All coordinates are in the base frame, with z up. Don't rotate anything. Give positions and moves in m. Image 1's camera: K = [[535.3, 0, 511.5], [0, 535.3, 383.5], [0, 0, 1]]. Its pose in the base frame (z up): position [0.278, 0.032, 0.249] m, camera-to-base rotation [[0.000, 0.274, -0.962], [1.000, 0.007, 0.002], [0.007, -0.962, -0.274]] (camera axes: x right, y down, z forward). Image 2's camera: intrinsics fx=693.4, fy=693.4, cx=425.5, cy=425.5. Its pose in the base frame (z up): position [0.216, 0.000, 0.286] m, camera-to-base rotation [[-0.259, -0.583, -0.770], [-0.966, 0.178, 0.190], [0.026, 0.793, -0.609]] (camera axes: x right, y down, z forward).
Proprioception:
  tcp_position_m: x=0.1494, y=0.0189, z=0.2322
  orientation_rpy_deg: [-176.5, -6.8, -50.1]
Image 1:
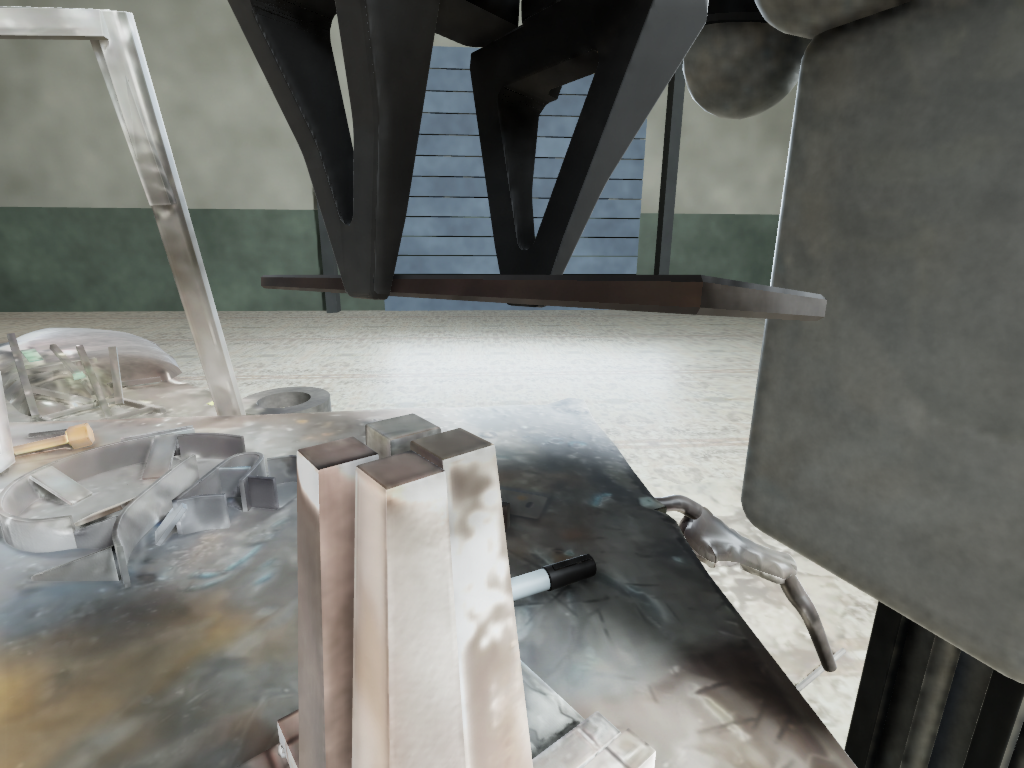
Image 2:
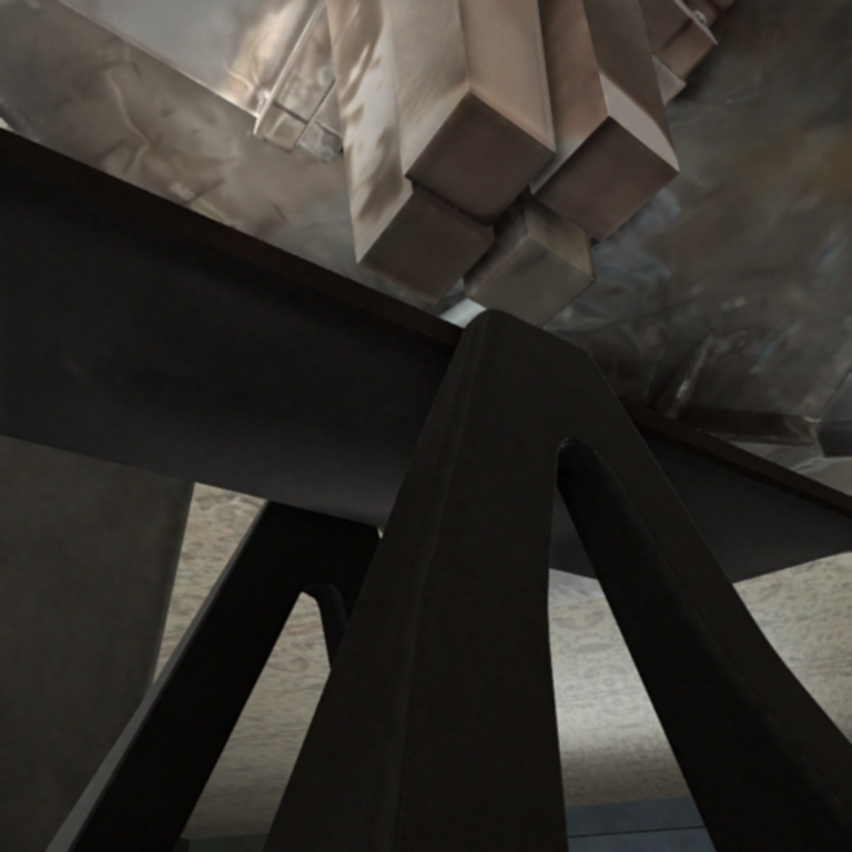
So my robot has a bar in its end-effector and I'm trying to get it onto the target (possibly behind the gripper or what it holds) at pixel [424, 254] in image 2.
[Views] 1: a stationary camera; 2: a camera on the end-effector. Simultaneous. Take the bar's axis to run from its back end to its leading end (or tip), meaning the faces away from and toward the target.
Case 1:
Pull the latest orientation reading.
[-176.5, -6.8, -50.1]

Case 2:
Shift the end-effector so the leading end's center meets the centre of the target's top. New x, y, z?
x=0.1473, y=0.0175, z=0.1944

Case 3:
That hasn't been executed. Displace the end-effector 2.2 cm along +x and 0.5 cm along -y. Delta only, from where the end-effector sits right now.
x=0.0220, y=-0.0050, z=0.0000
